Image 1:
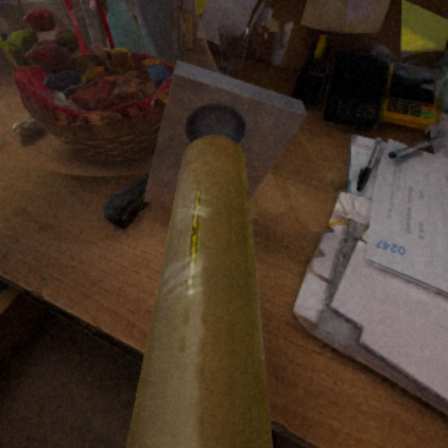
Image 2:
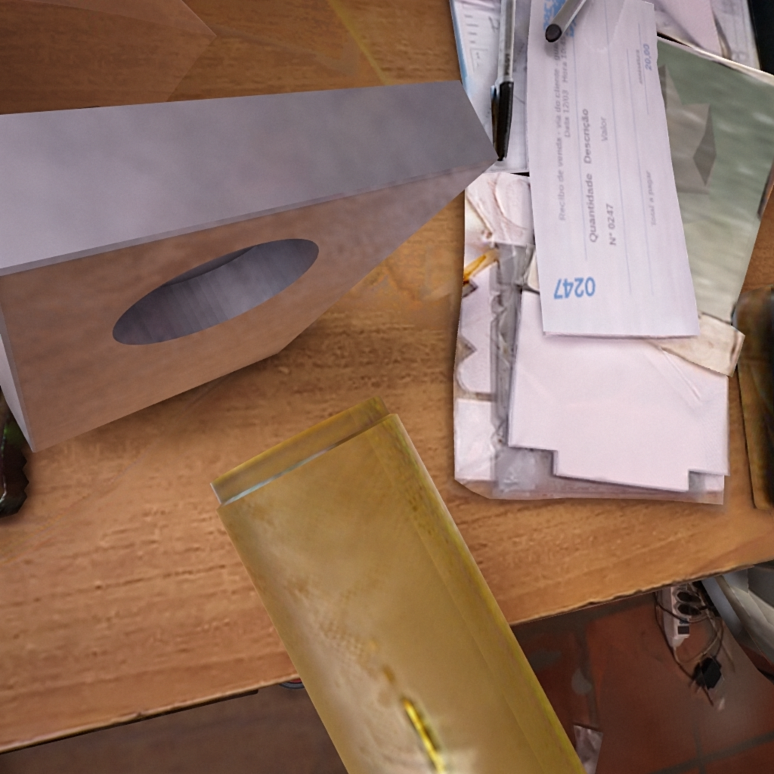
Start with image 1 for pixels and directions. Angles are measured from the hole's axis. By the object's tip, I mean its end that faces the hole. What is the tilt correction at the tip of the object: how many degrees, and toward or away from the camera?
3.7° toward the camera

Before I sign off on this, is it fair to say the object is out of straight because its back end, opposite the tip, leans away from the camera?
No
